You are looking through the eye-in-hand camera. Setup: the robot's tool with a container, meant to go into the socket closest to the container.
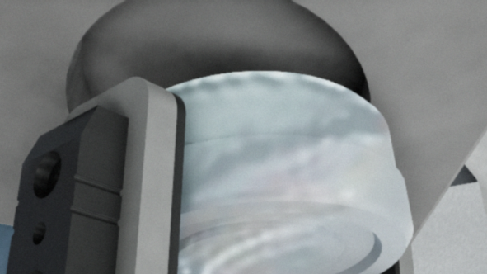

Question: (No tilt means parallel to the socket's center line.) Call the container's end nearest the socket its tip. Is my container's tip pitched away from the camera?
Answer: No.
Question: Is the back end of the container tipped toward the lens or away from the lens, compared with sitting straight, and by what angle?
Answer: Away from the lens, 17°
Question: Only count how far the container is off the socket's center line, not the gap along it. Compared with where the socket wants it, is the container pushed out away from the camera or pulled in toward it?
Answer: Pulled in
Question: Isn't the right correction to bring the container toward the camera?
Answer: No
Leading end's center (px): x=247, y=148
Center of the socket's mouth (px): x=219, y=116
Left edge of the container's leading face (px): x=105, y=152
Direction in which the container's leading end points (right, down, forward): [-0.08, -0.89, 0.44]
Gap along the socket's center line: 8.6 mm
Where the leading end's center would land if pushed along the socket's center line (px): x=249, y=116
